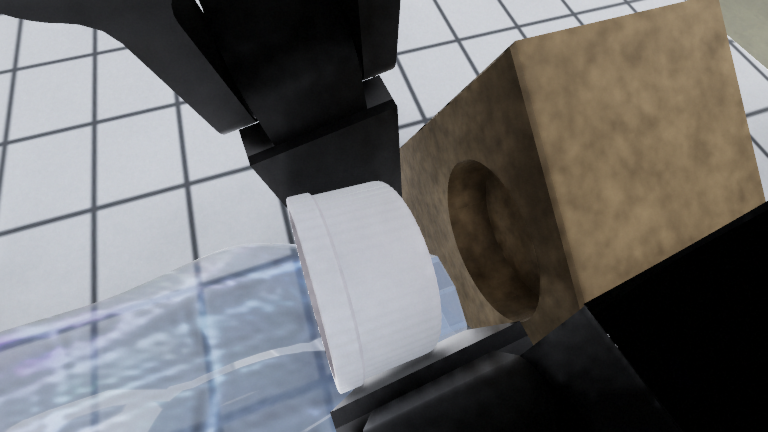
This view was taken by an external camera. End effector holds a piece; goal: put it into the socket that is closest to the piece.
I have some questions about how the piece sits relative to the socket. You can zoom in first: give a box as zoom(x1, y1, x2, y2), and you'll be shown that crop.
zoom(270, 62, 640, 432)
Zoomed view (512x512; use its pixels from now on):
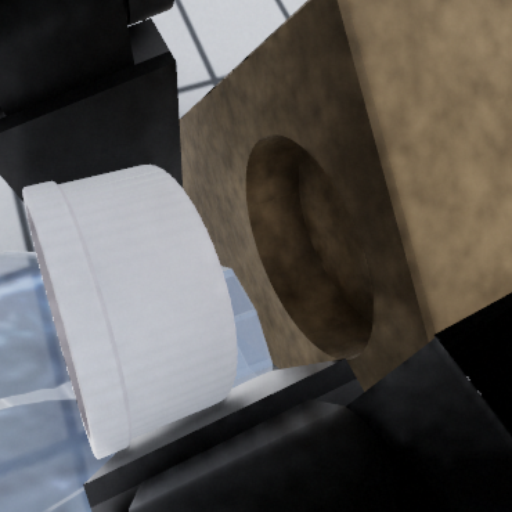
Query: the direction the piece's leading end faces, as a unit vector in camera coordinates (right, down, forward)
[0.92, -0.25, 0.29]
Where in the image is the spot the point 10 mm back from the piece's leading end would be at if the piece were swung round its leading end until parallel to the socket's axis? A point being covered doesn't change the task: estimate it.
[107, 303]
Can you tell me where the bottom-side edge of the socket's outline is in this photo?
[338, 359]
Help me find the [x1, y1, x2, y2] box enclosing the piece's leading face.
[139, 162, 243, 397]
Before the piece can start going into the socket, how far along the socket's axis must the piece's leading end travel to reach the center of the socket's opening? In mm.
17.2 mm
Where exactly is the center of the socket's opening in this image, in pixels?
[296, 246]
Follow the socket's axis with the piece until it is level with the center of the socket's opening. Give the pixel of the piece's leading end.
[299, 239]
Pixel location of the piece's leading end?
[181, 278]
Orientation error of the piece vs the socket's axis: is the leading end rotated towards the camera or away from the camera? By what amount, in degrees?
8° away
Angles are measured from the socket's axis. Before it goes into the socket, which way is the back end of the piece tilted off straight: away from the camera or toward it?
The back end is tilted 8° toward the camera.
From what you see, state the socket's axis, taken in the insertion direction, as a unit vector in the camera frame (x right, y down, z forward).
[0.94, -0.29, 0.16]
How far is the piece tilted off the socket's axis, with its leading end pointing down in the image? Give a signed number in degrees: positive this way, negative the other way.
1
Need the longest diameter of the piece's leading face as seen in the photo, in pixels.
248
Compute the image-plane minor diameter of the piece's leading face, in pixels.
75
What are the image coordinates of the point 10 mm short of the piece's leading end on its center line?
[107, 301]
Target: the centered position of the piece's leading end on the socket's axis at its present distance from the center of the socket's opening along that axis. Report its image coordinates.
[180, 284]
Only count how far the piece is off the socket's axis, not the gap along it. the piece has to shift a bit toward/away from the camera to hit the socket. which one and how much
away, 1.8 mm
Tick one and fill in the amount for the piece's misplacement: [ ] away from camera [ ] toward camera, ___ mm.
Toward camera, 1.8 mm
